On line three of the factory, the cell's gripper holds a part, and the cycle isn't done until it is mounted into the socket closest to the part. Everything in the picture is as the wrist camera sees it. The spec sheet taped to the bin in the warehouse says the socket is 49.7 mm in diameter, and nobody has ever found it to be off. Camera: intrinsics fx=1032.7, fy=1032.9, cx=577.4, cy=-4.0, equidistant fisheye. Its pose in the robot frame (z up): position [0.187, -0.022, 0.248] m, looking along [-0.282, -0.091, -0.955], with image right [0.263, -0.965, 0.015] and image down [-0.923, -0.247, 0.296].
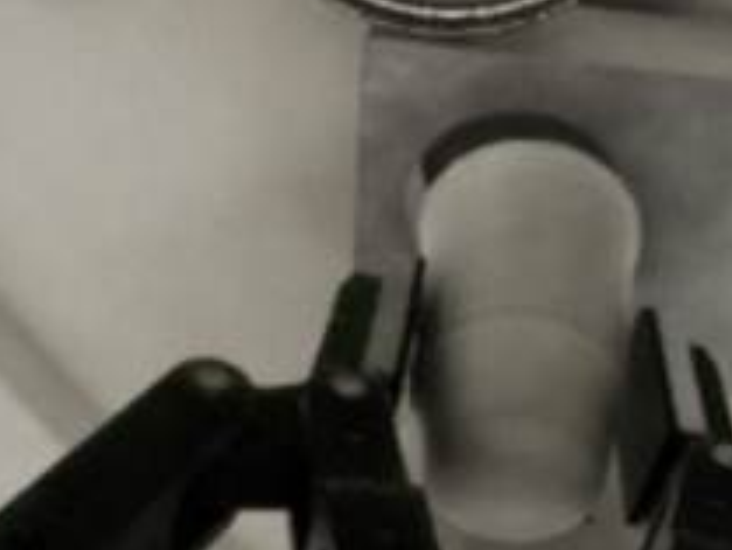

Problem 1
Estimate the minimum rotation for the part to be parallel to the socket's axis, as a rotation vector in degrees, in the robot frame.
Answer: [-1, 5, 0]
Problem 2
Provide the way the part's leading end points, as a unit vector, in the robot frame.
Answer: [0.09, 0.02, -1.00]
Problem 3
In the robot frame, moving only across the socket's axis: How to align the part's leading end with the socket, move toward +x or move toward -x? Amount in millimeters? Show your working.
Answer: Move to the right ≈ -3.1 mm, along [0.18, -0.98, 0.00]
Move away from the viewer ≈ 4.6 mm, along [-0.98, -0.18, 0.00]
x: -3.1 × 0.18 + 4.6 × -0.98 = -5.1 mm
Final answer: 5.1 mm -x
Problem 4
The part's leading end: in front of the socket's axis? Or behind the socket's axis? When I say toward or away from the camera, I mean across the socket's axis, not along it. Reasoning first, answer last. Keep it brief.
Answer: Leading end at (529, 233), socket at (516, 212)
Gap along the axis ≈ 16.5 mm
Pushed straight in, it lands at (531, 195)
Its miss has a component of 18.2 px toward the viewer
Scale that way ≈ 3.92 px/mm
Offset = 18.2 / 3.92 = 4.6 mm
Final answer: in front
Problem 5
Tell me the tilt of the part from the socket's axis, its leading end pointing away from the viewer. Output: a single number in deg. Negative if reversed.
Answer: -5
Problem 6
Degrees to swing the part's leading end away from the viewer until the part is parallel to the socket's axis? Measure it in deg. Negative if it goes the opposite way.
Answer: 5
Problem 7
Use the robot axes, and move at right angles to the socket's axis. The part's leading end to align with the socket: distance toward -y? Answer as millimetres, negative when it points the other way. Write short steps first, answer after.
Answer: Move to the right ≈ -3.1 mm, along [0.18, -0.98, 0.00]
Move away from the viewer ≈ 4.6 mm, along [-0.98, -0.18, 0.00]
y: -3.1 × -0.98 + 4.6 × -0.18 = 2.2 mm
Final answer: -2.2
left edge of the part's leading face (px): (419, 224)
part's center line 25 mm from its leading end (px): (525, 310)
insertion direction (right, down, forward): [-0.01, -0.30, 0.95]
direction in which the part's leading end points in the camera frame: [-0.01, -0.38, 0.92]
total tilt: 5°
